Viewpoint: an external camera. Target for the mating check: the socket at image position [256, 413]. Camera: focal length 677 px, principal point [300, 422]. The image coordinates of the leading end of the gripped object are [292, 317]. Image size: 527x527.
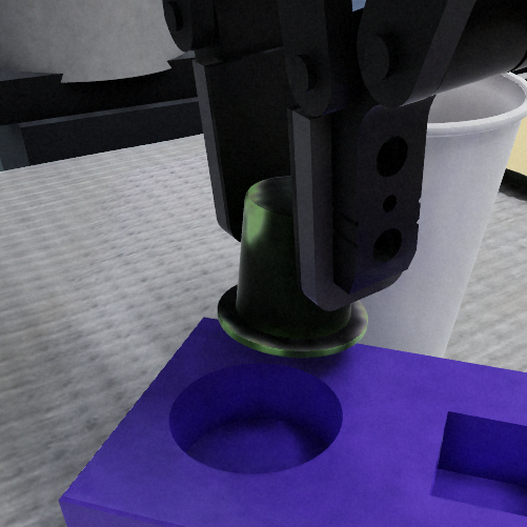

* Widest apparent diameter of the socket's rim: 174 px
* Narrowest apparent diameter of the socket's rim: 110 px
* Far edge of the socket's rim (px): [256, 363]
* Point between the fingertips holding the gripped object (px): [305, 227]
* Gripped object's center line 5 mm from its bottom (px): [294, 297]
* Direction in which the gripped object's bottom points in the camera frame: [-0.09, 0.78, 0.62]
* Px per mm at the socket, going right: 4.7
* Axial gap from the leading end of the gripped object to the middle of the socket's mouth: 10.3 mm
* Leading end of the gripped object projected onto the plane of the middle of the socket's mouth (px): [292, 354]
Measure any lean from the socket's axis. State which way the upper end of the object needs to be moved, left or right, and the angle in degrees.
Left, 5 degrees
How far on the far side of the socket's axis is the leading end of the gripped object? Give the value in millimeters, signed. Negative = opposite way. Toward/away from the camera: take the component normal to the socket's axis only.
21.8
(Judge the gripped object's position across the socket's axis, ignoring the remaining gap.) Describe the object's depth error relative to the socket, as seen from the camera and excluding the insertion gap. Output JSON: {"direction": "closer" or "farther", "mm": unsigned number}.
{"direction": "farther", "mm": 21.8}
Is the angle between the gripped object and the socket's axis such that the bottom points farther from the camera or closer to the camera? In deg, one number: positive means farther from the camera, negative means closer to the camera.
-1
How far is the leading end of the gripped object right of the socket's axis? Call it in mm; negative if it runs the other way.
8.5
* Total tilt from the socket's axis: 5 degrees
